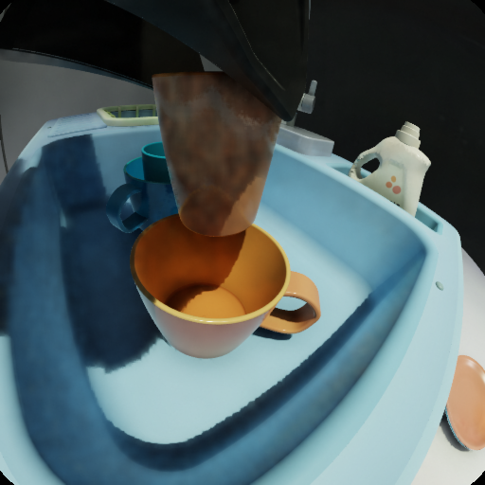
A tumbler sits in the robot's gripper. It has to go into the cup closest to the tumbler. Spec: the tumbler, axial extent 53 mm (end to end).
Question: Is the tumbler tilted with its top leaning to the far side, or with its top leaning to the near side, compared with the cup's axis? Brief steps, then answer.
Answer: If it were straight, the tumbler would be seen about 60° from end-on
It's seen about 55° from end-on
Its top leans 60 - 55 = 5° to the near side, so its leading end points to the far side
So: Near side

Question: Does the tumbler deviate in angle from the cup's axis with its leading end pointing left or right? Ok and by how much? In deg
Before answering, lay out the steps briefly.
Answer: Leading end at (217, 213)
50 mm back along its center line: (221, 79)
If it were straight, that would be at (240, 81)
The difference has a component of 18.7 px left
At about 3.25 px/mm, that's 18.7 / 3.25 = 5.8 mm
Its top leans asin(5.8 / 50) = 7° that way, so its leading end points right
So: Right, 7 degrees

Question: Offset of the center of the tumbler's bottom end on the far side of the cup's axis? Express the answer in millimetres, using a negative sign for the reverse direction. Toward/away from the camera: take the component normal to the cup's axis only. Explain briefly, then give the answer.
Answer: Leading end at (217, 213), cup at (212, 252)
Gap along the axis ≈ 7.0 mm
Pushed straight in, it lands at (215, 227)
Its miss has a component of 25.1 px to the far side
Scale that way ≈ 1.57 px/mm
Offset = 25.1 / 1.57 = 16.0 mm
So: +16.0
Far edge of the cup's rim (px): (217, 213)
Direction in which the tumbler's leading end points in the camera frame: [-0.07, 0.74, 0.67]
